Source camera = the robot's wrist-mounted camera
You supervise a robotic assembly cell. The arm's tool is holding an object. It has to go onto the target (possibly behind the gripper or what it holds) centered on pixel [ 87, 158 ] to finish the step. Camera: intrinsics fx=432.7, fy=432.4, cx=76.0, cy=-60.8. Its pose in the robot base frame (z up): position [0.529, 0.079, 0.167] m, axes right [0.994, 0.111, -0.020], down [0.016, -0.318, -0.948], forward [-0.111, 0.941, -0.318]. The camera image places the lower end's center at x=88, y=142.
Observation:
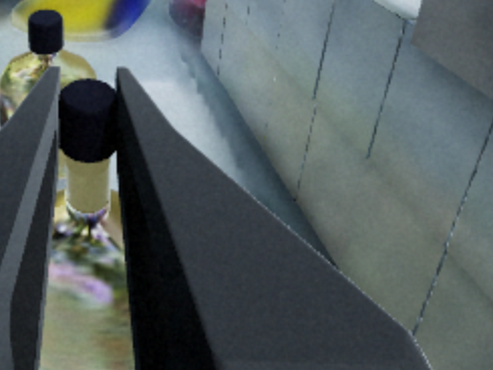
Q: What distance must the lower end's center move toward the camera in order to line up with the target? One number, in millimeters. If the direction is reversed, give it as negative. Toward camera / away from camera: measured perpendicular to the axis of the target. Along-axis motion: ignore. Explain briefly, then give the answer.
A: Lower end at x=88, y=142, target at x=87, y=158
Gap along the axis ≈ 5.8 mm
Pushed straight on, it lands at x=88, y=160
Its miss has a component of 1.8 px toward the camera
Scale that way ≈ 3.12 px/mm
Offset = 1.8 / 3.12 = 0.6 mm
Final answer: -0.6
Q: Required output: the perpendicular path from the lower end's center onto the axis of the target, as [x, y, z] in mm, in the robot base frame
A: [-0.3, 0.5, 0.0]
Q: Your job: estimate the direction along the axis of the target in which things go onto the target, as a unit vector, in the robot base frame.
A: [0.00, 0.00, -1.00]
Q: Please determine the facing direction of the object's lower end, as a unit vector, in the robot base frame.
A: [-0.01, -0.08, -1.00]
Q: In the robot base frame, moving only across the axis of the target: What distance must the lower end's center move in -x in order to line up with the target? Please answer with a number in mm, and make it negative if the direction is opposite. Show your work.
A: Move right ≈ -0.2 mm, along [1.00, 0.10, 0.00]
Move away from the camera ≈ 0.6 mm, along [-0.10, 1.00, 0.00]
x: -0.2 × 1.0 + 0.6 × -0.1 = -0.3 mm
Final answer: 0.3
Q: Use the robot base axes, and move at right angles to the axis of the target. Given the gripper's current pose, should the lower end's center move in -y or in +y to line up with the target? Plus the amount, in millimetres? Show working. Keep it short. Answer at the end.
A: Move right ≈ -0.2 mm, along [1.00, 0.10, 0.00]
Move away from the camera ≈ 0.6 mm, along [-0.10, 1.00, 0.00]
y: -0.2 × 0.1 + 0.6 × 1.0 = 0.6 mm
Final answer: +y, 0.6 mm
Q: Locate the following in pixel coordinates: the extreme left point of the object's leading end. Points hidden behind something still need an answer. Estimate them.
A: x=58, y=142
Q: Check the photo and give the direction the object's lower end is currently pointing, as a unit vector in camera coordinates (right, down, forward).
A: [0.00, 0.97, 0.24]
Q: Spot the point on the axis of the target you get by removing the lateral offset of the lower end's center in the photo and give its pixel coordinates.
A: x=87, y=140
